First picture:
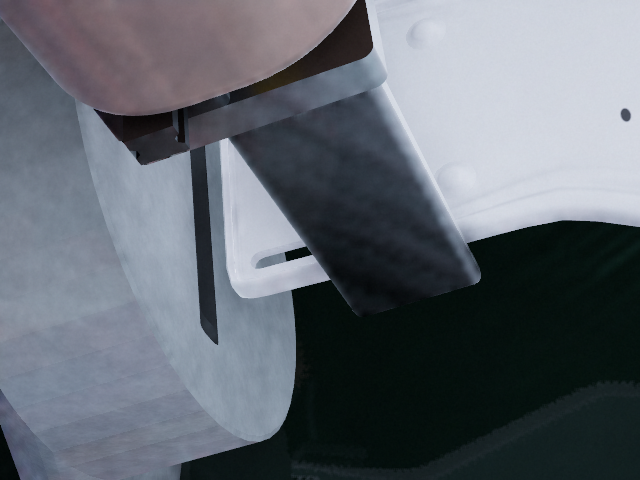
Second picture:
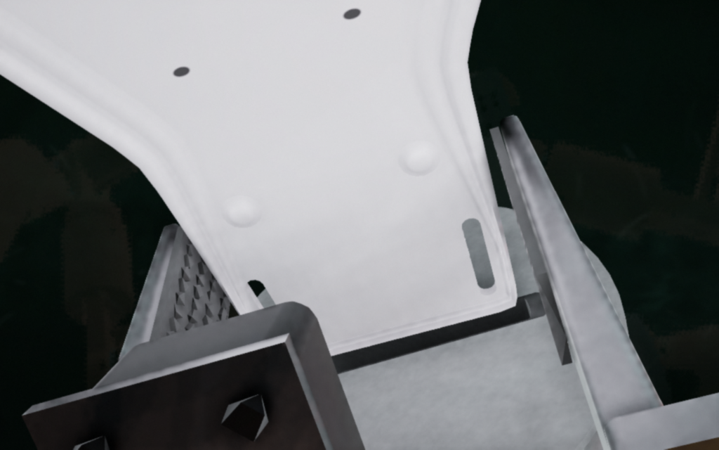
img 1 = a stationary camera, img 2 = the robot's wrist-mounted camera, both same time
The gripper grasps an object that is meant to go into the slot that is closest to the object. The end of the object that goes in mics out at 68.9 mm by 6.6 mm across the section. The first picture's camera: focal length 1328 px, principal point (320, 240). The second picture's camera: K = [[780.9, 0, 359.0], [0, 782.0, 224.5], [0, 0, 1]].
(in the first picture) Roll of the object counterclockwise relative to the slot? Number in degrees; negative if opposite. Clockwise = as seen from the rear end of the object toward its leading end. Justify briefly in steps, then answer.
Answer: Across its leading end, its midline runs from (219, 68) to (231, 293)
Matched to the slot, that would run from (217, 66) to (233, 295)
So it's rolled about 1° clockwise
So: -1

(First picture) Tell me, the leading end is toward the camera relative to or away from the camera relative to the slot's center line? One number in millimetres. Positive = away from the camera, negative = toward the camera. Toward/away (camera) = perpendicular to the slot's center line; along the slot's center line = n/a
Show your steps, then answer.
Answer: The first picture: leading end at (225, 173), slot at (200, 189)
The second picture: leading end at (394, 332), slot at (401, 343)
Let g be the gap along the axis, d the offset away from the first picture's camera, and s the offset downward in the first picture
s ≈ -1.5 mm
In the first picture it looks 6.3 mm out along the axis: 0.95 g + 0.31 d = 6.3
In the second picture it looks -0.5 mm across the axis (right is positive): -0.47 d + 0.88 s = -0.5
Solving: g = 7.2 mm, d = -1.7 mm
So: -1.7

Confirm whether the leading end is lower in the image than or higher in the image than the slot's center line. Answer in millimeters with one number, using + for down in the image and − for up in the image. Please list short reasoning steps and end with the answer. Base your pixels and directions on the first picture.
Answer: Leading end at (225, 173), slot at (200, 189)
Gap along the axis ≈ 7.2 mm
Pushed straight in, it lands at (195, 183)
Its miss has a component of 6.9 px up in the image
Scale that way ≈ 4.49 px/mm
Offset = 6.9 / 4.49 = 1.5 mm
So: -1.5

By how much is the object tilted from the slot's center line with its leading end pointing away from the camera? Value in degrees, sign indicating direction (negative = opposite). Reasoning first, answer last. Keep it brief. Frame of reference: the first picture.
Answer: If it were straight, the object would be seen about 73° from end-on
It's seen about 73° from end-on
Its rear end leans 73 - 73 = 0°
So: 0
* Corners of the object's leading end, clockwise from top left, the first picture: (213, 60), (224, 77), (238, 301), (225, 284)
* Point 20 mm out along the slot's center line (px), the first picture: (282, 162)
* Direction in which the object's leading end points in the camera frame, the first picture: [-0.93, 0.28, 0.24]
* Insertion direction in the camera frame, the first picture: [-0.93, 0.29, 0.23]
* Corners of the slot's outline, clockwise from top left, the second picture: (280, 367), (525, 296), (532, 317), (280, 389)
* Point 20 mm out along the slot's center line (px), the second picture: (378, 292)
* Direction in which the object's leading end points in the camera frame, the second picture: [0.32, 0.74, 0.59]
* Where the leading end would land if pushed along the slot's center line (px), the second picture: (402, 349)
